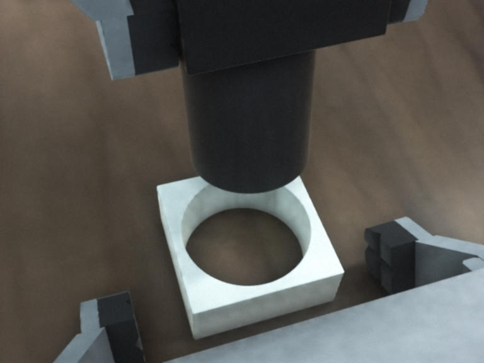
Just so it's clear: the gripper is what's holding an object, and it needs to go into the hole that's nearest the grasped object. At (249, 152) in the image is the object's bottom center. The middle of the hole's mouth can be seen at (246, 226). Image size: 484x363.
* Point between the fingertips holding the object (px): (262, 36)
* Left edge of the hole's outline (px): (181, 222)
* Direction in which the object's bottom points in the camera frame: [0.03, 0.72, 0.70]
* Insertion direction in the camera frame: [-0.04, 0.60, 0.80]
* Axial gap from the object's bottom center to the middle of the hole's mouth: 19.2 mm
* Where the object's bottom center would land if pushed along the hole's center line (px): (246, 190)
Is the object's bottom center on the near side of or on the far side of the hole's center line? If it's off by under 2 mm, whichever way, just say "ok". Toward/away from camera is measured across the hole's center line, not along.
Far side
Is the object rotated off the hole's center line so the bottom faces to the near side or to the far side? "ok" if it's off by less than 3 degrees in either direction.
Near side
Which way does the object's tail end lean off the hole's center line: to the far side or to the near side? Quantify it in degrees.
9 degrees to the far side
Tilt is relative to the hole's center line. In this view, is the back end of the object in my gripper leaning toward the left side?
Yes
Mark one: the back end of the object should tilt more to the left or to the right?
right
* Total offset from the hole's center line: 14.4 mm
